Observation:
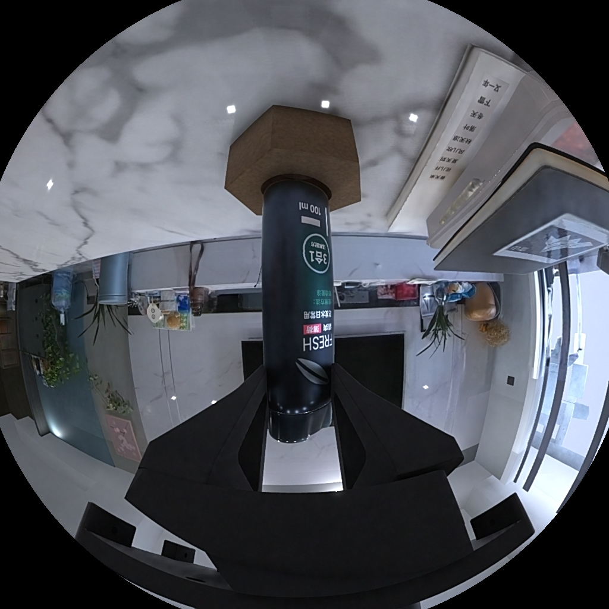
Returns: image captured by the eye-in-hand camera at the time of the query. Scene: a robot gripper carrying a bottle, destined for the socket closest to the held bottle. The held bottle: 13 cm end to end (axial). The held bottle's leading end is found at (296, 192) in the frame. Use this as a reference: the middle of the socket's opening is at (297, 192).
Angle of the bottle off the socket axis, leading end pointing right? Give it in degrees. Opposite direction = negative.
1
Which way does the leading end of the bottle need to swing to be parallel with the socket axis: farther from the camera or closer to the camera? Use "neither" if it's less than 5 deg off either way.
neither
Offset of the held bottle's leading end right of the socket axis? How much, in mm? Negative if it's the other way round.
-0.3
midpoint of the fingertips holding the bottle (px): (299, 372)
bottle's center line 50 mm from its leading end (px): (298, 281)
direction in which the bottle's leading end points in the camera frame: [-0.02, -1.00, 0.01]
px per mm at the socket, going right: 1.8
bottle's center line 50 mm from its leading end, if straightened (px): (299, 281)
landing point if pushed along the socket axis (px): (296, 189)
